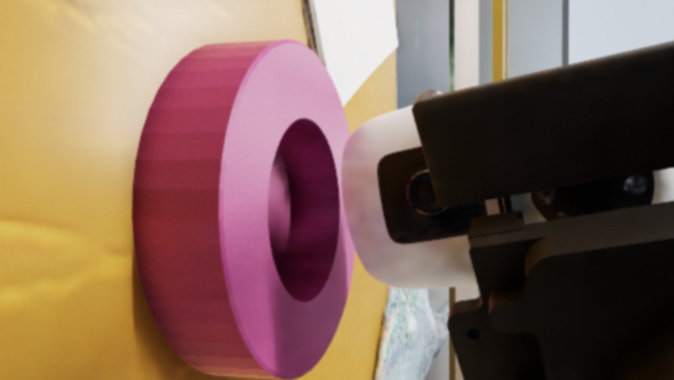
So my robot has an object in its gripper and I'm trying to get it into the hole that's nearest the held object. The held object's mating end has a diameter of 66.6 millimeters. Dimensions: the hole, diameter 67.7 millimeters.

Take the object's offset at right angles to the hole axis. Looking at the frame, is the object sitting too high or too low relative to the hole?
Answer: Too high

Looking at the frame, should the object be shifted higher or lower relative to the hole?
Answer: Lower

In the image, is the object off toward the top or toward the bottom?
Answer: Top

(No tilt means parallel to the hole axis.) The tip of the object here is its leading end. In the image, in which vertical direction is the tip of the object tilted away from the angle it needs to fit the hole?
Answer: Down

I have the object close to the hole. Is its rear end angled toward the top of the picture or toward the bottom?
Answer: Top

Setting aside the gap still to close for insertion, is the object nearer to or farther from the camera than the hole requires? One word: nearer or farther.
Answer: farther
